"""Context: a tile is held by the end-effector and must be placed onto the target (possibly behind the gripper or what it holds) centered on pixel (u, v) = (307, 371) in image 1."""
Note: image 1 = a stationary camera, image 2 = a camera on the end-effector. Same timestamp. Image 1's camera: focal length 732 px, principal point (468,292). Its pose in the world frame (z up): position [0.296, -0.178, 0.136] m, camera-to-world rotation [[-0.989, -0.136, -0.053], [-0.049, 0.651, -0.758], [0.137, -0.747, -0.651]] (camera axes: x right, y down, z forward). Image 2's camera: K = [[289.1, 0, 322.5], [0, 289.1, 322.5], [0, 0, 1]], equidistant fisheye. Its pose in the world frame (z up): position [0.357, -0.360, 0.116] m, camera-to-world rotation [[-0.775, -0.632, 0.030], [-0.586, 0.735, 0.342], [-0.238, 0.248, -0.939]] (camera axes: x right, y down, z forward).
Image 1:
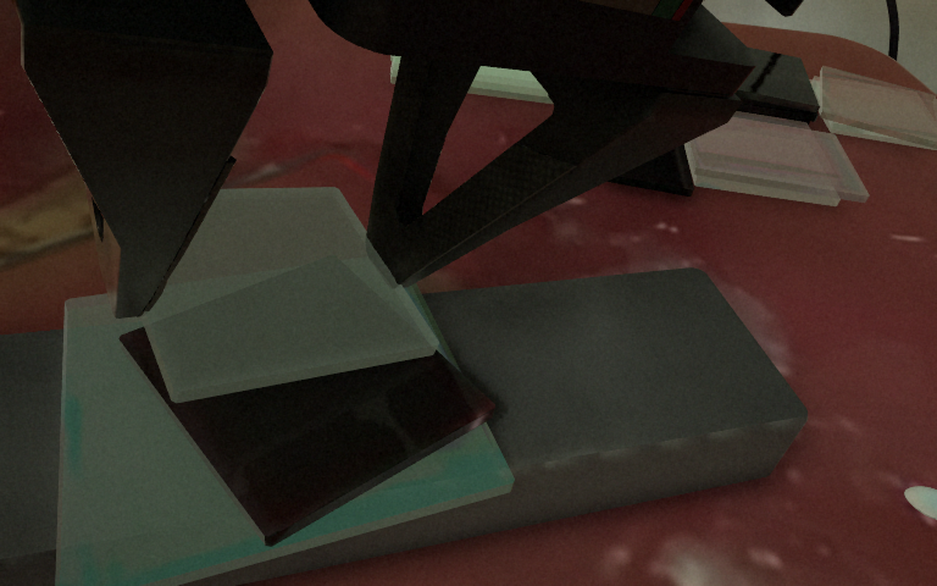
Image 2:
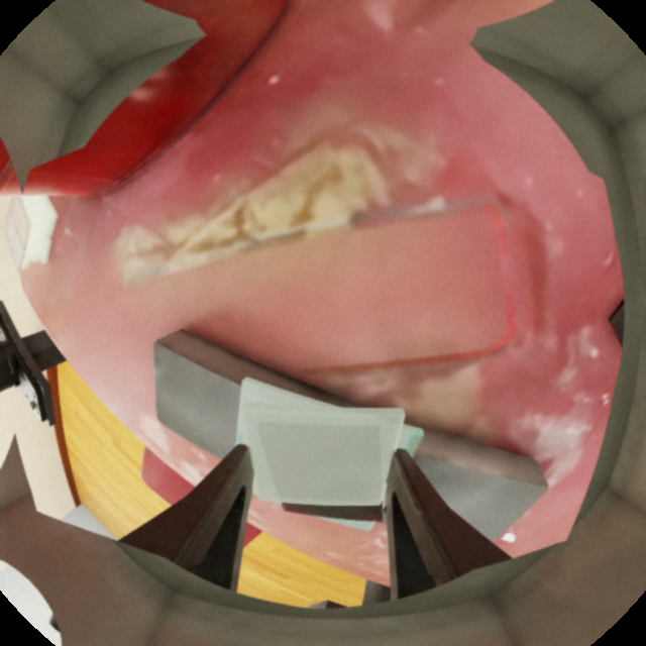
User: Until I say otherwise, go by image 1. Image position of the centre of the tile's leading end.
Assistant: (269,279)
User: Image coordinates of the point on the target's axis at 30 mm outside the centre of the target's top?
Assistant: (306,249)
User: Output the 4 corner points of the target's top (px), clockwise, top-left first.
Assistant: (116,336), (333,251), (498,406), (268,550)
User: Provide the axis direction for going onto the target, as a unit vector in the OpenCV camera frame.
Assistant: [-0.14, 0.75, 0.65]
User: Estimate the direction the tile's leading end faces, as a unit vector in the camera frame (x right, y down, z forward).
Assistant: [-0.36, 0.72, 0.59]
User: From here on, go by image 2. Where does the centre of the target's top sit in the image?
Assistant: (323,480)
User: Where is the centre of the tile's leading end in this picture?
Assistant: (320,461)
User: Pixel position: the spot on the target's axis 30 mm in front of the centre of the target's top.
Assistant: (303,535)
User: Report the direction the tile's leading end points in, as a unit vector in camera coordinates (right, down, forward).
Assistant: [0.03, -0.36, 0.93]
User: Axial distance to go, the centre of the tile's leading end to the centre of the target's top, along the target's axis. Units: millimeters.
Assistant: 8 mm
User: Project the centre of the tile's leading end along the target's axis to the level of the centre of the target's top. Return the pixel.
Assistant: (325,447)
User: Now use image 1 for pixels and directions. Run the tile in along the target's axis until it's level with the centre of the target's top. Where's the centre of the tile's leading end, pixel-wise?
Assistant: (271,309)
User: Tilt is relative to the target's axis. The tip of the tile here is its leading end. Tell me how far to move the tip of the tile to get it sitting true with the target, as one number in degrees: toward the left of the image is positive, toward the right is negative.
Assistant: -13°
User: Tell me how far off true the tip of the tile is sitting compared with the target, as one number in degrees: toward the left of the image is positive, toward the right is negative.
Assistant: 13°
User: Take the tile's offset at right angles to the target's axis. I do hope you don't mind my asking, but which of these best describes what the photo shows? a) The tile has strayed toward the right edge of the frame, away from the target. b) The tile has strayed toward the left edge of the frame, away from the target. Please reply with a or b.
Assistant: b
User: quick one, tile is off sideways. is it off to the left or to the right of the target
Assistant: to the left
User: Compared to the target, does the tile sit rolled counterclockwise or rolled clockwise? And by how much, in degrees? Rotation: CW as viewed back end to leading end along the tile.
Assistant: clockwise, 10 deg
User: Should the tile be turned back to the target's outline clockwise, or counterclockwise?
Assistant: counterclockwise
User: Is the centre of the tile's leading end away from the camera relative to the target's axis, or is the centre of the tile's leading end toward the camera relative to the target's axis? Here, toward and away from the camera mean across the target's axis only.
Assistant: away
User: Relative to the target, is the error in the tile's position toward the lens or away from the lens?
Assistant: Away from the lens
